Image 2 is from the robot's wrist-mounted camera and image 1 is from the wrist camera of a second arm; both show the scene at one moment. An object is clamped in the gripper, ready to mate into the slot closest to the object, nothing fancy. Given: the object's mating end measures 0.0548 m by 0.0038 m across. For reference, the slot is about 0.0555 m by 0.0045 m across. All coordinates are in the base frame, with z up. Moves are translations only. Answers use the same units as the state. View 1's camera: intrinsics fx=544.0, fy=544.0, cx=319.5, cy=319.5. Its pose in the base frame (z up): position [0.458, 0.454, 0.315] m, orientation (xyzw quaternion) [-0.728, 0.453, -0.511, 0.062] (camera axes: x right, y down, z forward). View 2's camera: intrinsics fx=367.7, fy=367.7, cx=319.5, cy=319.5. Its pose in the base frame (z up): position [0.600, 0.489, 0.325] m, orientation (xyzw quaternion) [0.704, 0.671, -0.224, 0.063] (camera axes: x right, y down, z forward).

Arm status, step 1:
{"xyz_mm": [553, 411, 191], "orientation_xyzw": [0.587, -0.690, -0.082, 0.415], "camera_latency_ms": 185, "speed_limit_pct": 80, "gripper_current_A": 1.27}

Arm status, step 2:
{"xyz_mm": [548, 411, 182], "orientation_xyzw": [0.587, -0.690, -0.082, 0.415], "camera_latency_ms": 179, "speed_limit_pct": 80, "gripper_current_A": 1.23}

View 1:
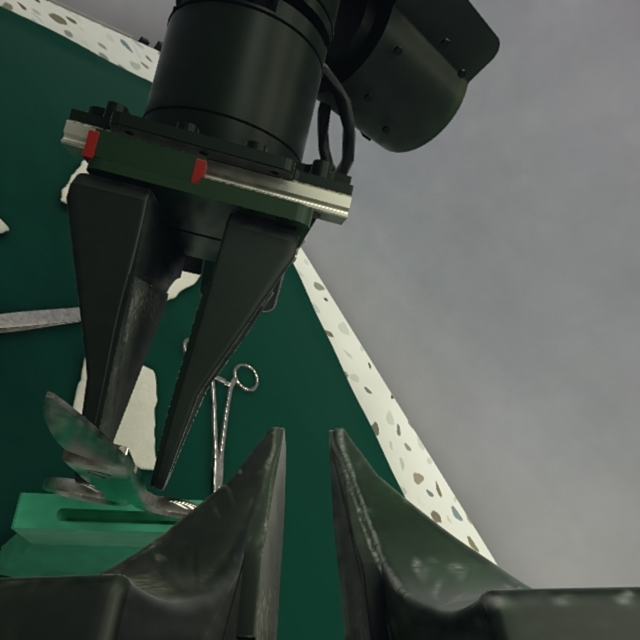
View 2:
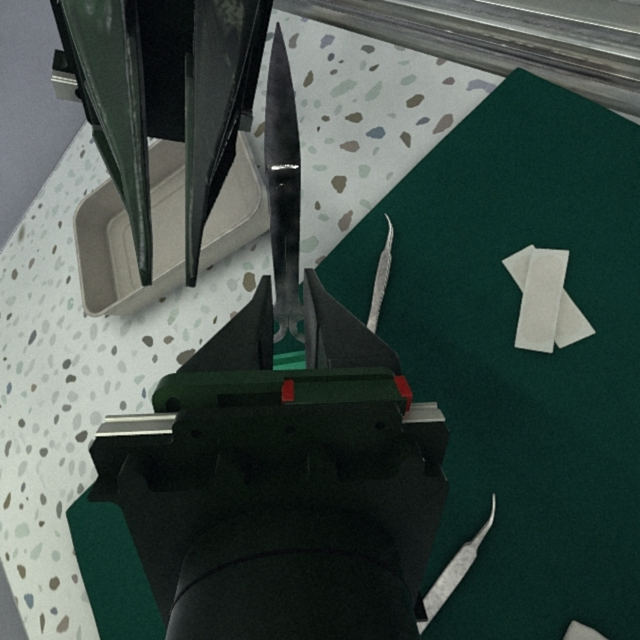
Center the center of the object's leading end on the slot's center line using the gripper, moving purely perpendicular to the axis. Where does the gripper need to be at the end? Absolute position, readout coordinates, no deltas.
[547, 411, 182]
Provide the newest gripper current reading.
1.23 A
